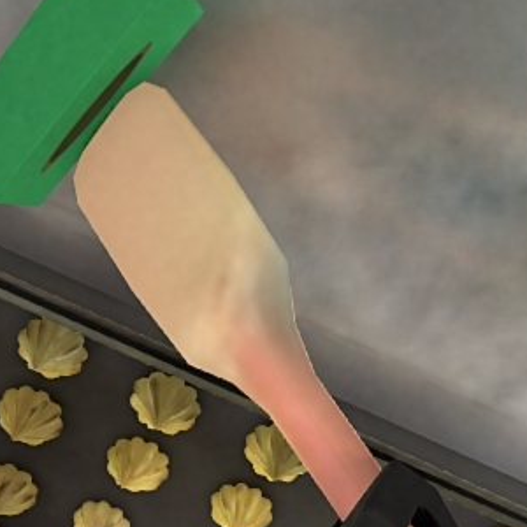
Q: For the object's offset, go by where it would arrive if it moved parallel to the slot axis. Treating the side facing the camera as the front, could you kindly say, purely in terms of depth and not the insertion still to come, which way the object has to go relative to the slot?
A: Toward the front
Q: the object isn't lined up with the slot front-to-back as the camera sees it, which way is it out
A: back, away from the camera
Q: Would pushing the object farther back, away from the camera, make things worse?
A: Yes
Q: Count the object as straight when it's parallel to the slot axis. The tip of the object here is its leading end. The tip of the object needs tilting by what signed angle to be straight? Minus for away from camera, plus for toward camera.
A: +10°
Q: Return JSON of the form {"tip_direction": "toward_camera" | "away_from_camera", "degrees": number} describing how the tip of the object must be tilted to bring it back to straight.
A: {"tip_direction": "toward_camera", "degrees": 10}
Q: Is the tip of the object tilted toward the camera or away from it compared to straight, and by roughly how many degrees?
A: Away from the camera, 10°
